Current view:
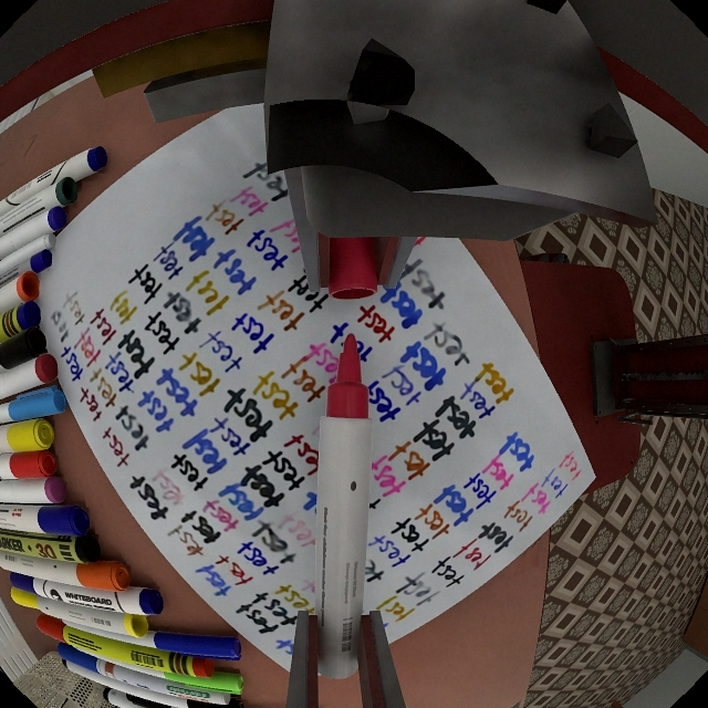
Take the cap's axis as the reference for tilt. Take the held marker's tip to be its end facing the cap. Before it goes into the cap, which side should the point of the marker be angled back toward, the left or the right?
It should be angled back toward the left.

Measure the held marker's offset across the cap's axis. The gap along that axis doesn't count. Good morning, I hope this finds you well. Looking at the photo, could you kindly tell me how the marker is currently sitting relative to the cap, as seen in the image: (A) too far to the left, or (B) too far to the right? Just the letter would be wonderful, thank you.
A

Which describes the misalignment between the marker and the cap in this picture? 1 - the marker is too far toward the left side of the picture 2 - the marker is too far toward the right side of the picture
1

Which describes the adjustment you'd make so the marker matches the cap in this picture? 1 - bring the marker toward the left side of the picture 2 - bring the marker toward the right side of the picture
2

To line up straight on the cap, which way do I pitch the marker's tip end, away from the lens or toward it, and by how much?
Toward the lens, 6.0°

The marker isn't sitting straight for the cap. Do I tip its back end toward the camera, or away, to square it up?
Away
